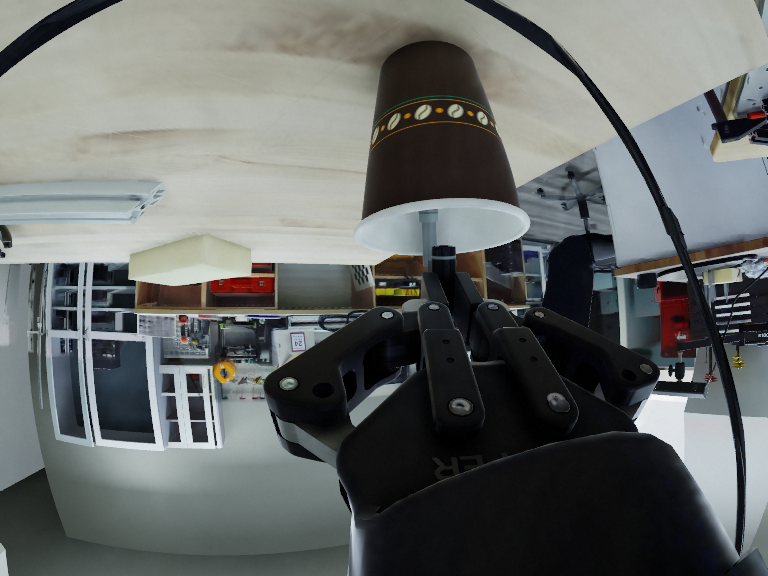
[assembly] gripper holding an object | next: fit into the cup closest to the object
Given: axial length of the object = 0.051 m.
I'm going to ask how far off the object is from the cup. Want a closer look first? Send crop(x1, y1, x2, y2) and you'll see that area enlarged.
crop(360, 140, 630, 410)
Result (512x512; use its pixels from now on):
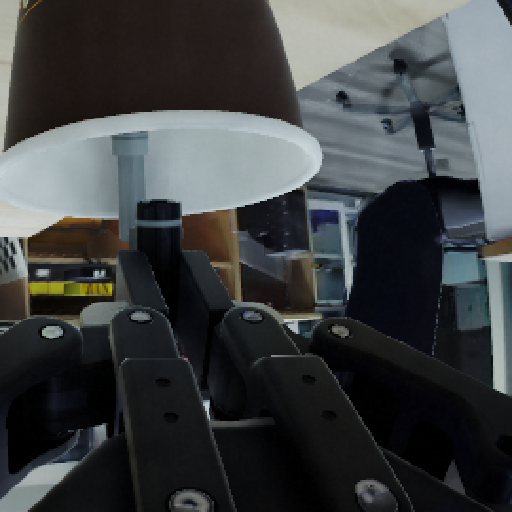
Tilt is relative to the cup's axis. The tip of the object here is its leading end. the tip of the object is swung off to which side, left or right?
right
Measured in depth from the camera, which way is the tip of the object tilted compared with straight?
Toward the camera
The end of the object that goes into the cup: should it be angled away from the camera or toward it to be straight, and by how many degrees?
Away from the camera, 18°
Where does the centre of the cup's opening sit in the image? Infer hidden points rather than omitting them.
[156, 183]
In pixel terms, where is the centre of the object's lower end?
[158, 201]
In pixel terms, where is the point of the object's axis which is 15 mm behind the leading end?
[158, 256]
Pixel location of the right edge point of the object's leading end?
[181, 201]
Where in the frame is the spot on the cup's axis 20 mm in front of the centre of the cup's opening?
[161, 258]
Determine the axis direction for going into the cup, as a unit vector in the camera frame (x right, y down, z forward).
[-0.04, -0.99, 0.12]
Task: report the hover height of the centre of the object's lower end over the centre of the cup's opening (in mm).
3.8
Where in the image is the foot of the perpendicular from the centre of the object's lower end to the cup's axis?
[157, 197]
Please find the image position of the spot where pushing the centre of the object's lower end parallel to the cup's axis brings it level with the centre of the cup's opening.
[157, 187]
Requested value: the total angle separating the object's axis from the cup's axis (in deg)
18
